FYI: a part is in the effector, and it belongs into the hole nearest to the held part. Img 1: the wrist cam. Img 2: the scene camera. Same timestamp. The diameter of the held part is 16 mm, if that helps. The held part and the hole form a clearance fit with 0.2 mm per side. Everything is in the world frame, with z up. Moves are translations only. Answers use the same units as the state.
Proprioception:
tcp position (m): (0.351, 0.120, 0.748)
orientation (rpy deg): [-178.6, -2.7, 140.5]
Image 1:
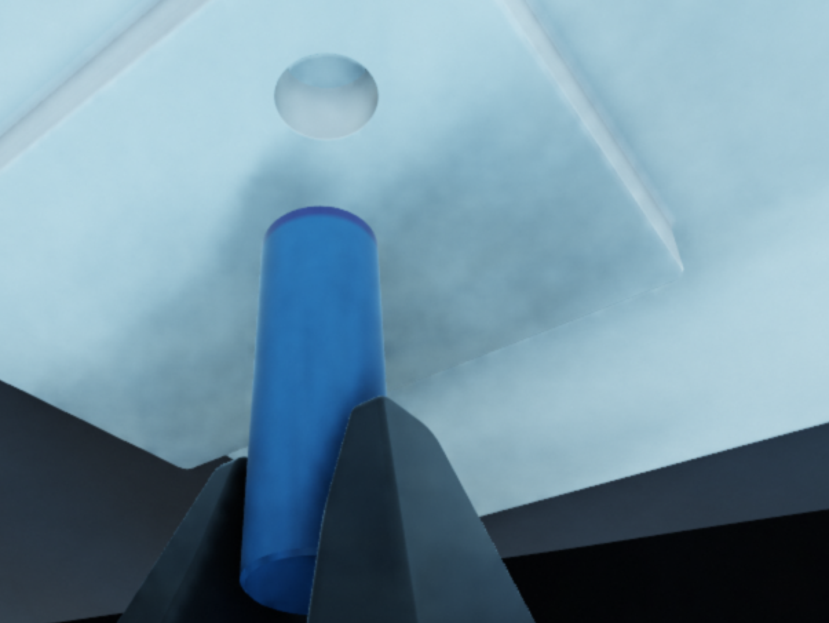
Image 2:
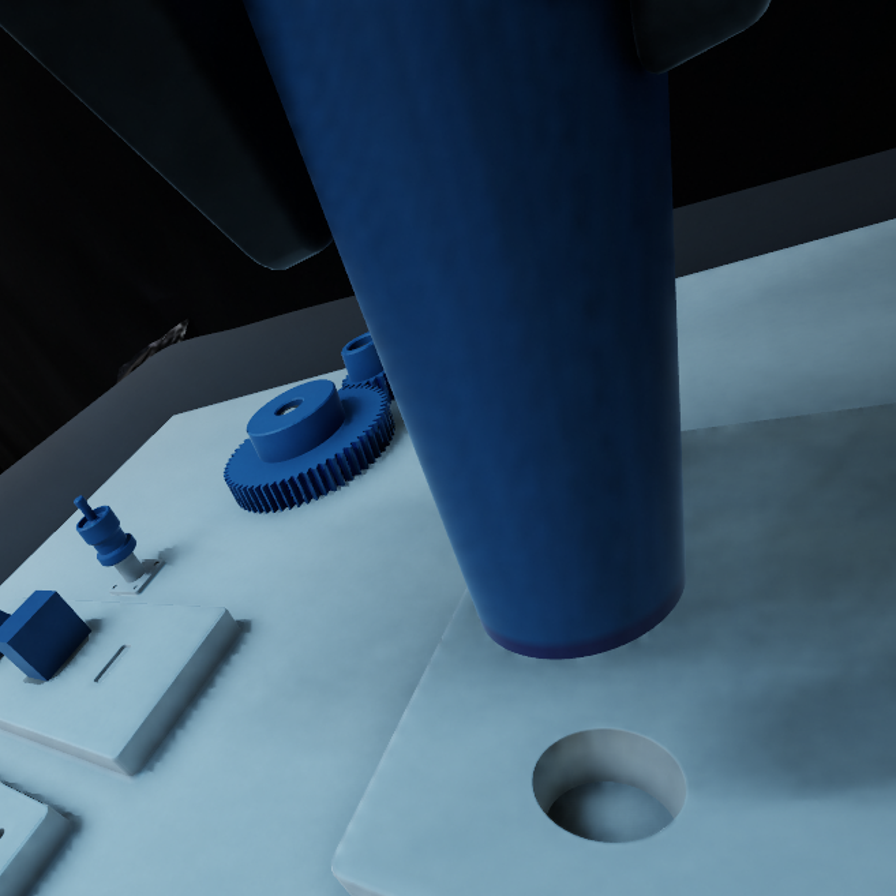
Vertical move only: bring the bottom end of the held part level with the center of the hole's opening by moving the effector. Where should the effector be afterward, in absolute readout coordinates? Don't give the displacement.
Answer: (0.351, 0.120, 0.714)
